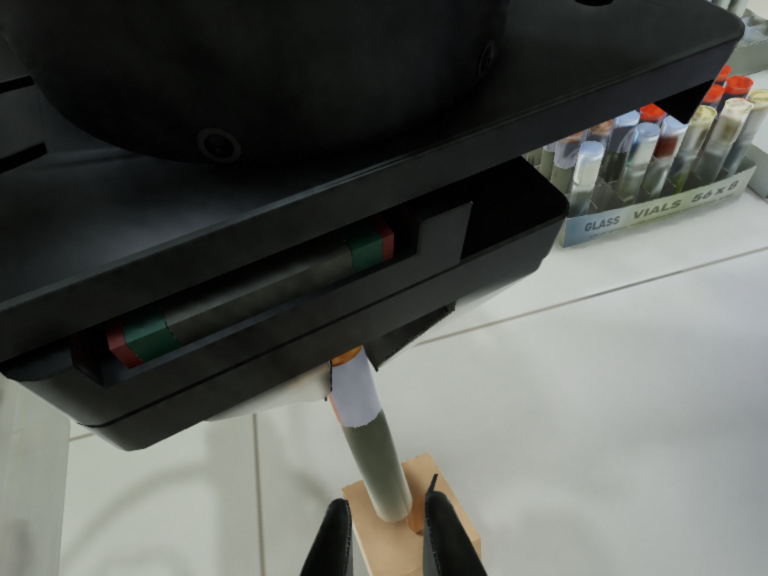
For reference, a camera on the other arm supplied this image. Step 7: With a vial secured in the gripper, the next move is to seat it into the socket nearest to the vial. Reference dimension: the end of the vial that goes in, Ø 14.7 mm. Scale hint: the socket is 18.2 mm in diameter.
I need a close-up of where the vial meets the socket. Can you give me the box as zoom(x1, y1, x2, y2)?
zoom(320, 350, 540, 570)
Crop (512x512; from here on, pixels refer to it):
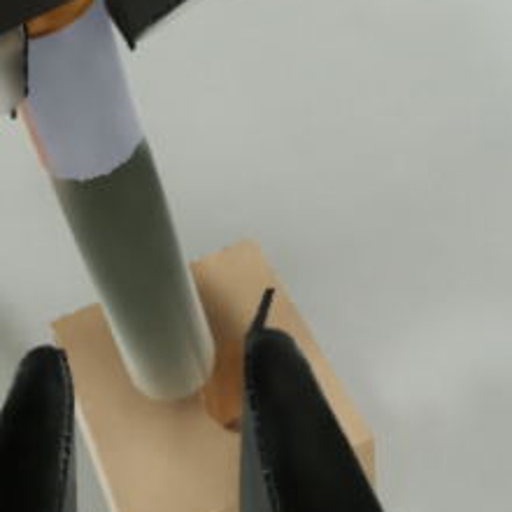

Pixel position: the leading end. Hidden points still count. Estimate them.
[172, 360]

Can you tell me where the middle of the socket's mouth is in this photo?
[250, 383]

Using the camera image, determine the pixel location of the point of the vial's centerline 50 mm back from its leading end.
[96, 155]

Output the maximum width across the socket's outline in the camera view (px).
105 px

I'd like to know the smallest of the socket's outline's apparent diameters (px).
97 px

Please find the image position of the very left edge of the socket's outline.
[198, 392]

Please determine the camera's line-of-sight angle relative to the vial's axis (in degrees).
34°

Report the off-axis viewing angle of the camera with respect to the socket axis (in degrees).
33°

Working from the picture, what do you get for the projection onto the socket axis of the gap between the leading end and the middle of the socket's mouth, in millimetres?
14 mm

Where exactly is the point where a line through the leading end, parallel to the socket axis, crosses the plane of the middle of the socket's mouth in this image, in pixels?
[181, 410]

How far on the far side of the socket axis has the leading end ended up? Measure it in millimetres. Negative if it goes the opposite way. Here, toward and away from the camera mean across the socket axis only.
-3

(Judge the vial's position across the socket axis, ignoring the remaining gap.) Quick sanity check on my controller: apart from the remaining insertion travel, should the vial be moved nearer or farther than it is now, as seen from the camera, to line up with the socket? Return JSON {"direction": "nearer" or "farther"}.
{"direction": "farther"}

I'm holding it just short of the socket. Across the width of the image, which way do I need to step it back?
To the right.

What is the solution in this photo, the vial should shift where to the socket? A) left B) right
B

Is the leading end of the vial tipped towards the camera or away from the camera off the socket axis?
Away

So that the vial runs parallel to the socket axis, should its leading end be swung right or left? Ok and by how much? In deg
Left, 6°
